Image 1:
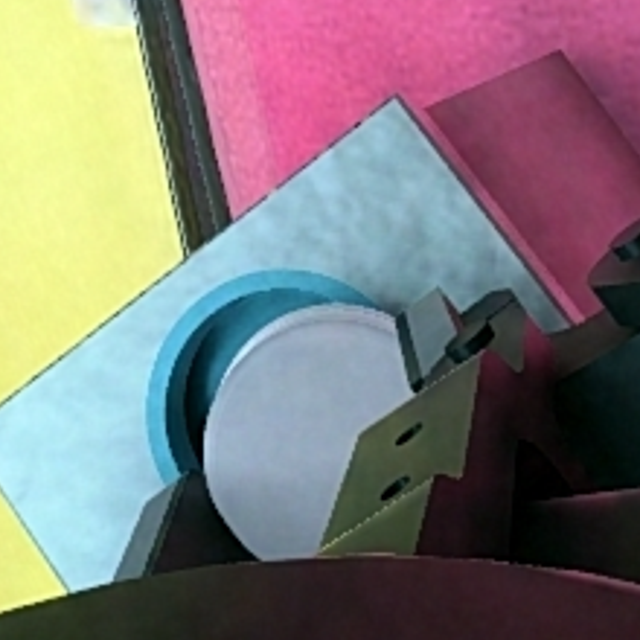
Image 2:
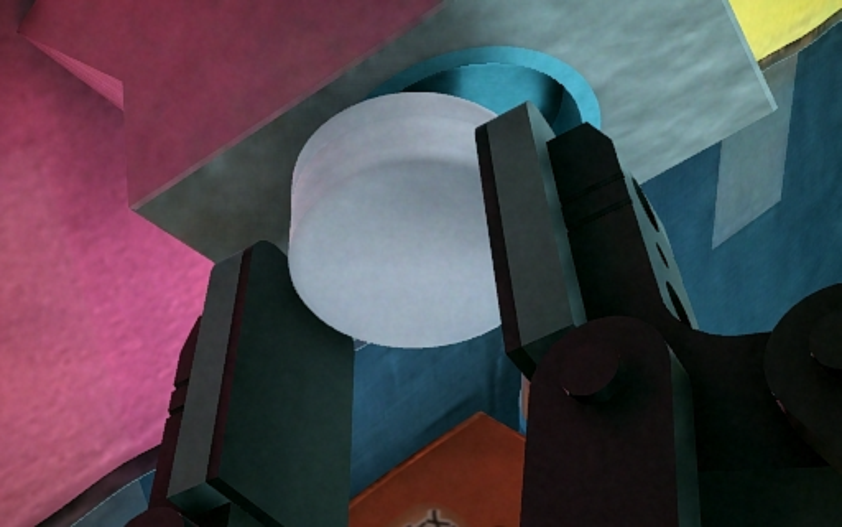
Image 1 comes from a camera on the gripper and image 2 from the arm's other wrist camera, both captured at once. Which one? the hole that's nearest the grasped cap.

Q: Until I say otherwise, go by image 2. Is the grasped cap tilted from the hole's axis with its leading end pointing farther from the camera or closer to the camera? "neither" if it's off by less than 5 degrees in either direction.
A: farther
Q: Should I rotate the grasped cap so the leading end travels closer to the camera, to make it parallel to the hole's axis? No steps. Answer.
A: yes
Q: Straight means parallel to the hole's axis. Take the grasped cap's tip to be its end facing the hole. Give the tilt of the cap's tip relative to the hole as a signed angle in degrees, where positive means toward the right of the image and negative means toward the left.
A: +8.4°
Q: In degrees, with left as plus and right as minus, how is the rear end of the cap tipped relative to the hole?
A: +8.4°
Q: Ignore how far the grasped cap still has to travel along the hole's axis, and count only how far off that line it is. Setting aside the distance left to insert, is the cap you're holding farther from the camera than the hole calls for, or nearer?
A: Nearer
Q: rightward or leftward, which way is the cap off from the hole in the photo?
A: leftward
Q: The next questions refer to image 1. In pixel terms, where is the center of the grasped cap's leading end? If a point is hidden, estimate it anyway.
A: [336, 426]
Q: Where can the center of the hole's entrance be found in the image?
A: [283, 412]
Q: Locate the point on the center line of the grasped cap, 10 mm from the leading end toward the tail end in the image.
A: [335, 443]
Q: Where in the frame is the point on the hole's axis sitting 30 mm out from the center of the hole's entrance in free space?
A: [222, 444]
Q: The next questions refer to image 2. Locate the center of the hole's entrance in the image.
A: [465, 158]
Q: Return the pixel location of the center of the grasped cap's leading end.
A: [414, 189]
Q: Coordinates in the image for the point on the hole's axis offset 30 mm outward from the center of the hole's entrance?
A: [523, 333]
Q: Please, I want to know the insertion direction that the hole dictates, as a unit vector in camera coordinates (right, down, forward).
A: [-0.21, -0.77, 0.60]
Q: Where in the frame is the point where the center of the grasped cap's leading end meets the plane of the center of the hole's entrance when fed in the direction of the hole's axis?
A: [405, 159]
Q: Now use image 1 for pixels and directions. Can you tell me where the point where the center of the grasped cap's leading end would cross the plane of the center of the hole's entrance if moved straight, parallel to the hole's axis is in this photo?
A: [344, 420]
